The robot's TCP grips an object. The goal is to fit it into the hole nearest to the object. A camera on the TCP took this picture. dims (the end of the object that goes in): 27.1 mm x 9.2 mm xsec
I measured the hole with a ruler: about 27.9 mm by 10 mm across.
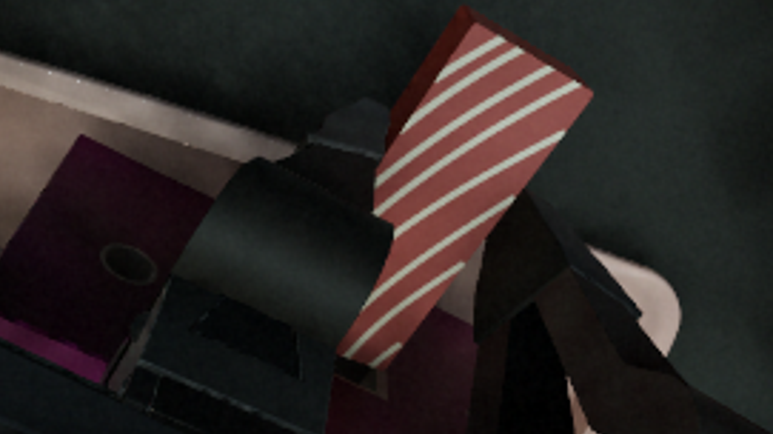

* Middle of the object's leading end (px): [324, 337]
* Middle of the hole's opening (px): [317, 350]
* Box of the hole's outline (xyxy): [254, 308, 377, 392]
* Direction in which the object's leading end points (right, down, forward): [-0.52, 0.77, 0.36]
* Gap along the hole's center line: 3 mm
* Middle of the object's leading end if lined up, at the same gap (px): [324, 339]
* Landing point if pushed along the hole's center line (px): [317, 347]
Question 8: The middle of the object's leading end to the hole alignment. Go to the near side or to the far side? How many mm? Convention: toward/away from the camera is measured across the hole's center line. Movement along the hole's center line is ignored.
Near side, 1 mm
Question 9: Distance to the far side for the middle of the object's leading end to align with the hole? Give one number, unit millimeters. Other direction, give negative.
-1
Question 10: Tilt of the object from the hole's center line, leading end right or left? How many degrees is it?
Left, 1°
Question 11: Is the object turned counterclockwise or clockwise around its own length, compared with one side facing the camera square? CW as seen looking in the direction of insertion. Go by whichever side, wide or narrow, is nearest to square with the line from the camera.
Counterclockwise
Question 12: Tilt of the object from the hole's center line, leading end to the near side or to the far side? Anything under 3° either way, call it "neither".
neither
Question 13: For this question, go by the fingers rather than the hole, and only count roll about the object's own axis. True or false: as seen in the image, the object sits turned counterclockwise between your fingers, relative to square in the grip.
True
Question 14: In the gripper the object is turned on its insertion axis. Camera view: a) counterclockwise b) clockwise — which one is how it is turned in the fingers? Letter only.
a
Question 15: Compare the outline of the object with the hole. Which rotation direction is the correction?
Clockwise
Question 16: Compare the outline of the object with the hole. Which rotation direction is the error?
Counterclockwise
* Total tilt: 1°
